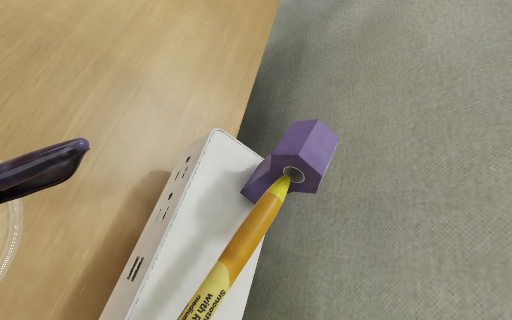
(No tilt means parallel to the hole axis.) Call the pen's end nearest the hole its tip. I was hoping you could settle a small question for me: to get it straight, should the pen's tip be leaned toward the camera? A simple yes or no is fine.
No

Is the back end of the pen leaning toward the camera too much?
No

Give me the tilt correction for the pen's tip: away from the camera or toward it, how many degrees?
Away from the camera, 4°

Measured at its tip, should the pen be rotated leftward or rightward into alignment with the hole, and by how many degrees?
Leftward, 3°

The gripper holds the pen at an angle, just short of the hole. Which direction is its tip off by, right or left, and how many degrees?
Right, 3 degrees

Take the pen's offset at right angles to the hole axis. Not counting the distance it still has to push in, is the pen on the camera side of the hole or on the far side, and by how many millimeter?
On the far side, 3.6 mm.

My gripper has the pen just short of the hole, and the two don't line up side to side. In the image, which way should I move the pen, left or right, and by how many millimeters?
Right, 2.4 mm

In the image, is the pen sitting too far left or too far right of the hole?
Left
